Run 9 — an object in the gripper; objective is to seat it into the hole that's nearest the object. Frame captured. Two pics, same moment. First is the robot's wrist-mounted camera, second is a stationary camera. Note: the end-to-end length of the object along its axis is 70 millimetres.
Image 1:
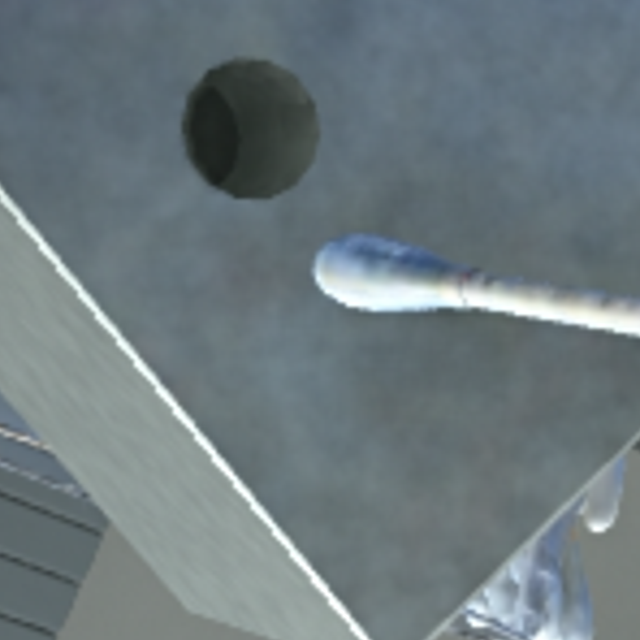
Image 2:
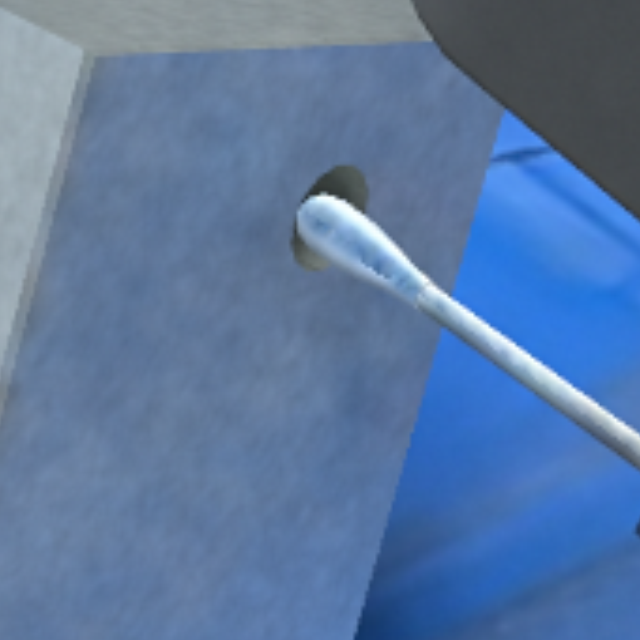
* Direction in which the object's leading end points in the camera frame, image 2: [-0.60, -0.45, 0.67]
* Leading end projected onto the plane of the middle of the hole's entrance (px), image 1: [303, 264]
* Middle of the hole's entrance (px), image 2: [329, 218]
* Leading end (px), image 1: [329, 264]

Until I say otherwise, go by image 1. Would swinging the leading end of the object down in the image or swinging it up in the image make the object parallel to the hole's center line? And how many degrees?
Down, 6°

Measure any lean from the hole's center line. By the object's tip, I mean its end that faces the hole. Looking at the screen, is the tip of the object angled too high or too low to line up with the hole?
Too high
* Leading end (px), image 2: [307, 210]

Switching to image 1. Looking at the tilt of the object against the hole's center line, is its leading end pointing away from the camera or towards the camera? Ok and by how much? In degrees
Towards, 9°

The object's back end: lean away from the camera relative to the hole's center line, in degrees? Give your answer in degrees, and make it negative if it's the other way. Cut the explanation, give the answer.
9
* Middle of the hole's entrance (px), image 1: [252, 129]
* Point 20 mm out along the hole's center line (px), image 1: [391, 112]
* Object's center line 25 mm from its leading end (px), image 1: [586, 308]

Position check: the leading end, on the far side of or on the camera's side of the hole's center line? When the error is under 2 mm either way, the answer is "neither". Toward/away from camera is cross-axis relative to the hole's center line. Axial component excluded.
Far side
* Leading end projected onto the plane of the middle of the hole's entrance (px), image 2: [268, 191]
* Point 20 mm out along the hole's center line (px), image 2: [523, 313]
